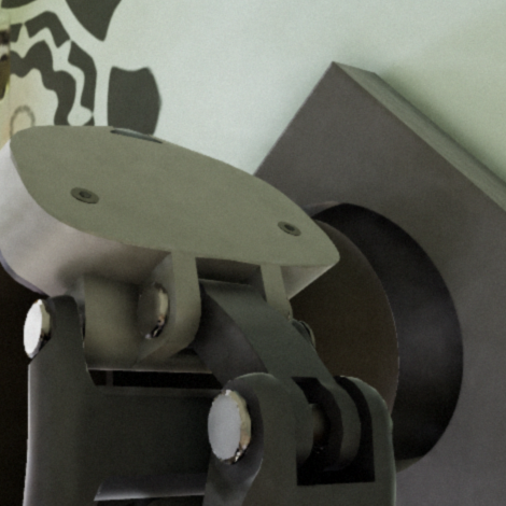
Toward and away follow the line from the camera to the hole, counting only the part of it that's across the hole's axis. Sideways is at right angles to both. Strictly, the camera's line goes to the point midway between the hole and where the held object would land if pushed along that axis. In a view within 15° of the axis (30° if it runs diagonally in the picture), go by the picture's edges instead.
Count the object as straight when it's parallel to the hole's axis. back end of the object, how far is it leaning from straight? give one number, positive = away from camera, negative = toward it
+10°
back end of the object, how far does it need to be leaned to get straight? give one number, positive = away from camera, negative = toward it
-10°
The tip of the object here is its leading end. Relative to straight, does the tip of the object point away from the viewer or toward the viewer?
toward
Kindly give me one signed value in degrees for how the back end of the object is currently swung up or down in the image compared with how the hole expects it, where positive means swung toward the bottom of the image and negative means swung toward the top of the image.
-6°
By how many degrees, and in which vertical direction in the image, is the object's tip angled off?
6° down
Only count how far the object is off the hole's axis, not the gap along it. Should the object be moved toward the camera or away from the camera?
toward the camera
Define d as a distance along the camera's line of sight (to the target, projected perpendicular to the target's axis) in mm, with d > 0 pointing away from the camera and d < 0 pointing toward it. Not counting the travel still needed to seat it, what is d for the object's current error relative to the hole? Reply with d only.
5.8
